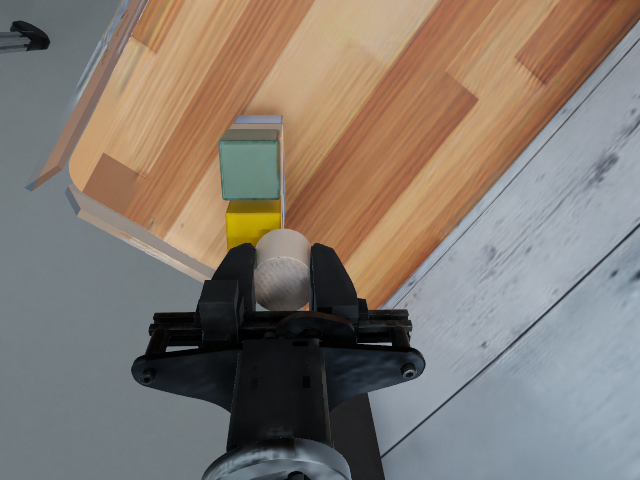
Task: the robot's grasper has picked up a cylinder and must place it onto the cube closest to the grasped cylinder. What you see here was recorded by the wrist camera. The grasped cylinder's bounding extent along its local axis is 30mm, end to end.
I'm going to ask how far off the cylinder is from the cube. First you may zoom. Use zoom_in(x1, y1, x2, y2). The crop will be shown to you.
zoom_in(180, 200, 360, 380)
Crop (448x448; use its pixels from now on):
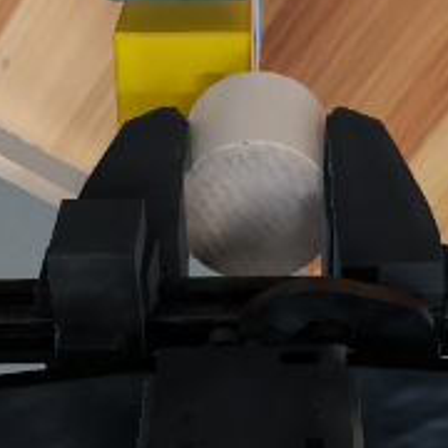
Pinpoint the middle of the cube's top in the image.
[183, 96]
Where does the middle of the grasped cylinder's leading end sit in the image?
[258, 136]
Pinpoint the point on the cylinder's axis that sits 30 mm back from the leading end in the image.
[255, 214]
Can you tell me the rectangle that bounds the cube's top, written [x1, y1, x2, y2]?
[110, 32, 251, 156]
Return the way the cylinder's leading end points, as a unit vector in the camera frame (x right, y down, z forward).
[-0.06, -0.43, 0.90]
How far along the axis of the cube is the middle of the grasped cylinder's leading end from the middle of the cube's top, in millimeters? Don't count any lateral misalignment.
13.0 mm
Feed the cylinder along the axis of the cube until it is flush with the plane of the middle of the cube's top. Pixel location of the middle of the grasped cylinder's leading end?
[259, 108]
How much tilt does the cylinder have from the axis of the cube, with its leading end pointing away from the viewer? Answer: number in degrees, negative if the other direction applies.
0
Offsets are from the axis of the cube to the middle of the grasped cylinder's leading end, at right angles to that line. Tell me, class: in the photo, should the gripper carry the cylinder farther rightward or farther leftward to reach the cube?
It should carry it farther leftward.
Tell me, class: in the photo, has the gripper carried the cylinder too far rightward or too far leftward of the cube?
It has carried it too far rightward.
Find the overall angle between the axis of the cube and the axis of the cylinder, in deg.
0 degrees
